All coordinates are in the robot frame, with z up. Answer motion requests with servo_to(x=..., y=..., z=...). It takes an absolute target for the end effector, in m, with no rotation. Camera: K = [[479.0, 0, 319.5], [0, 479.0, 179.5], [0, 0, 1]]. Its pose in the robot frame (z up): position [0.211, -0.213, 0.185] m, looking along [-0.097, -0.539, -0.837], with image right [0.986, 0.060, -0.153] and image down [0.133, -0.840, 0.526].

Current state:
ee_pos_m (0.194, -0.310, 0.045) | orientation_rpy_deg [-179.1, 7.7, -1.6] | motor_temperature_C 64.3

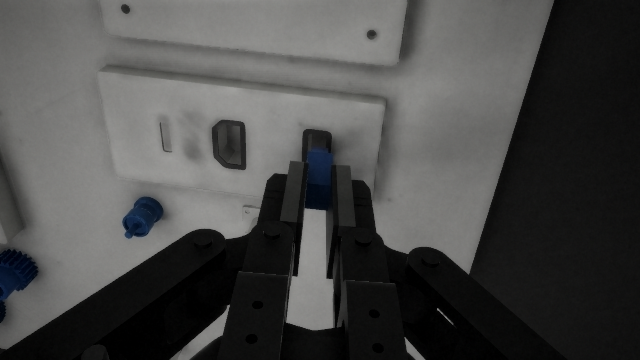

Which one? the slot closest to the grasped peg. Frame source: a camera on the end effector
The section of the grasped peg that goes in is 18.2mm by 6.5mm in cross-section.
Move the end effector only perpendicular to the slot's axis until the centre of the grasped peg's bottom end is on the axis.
servo_to(x=0.192, y=-0.308, z=0.045)
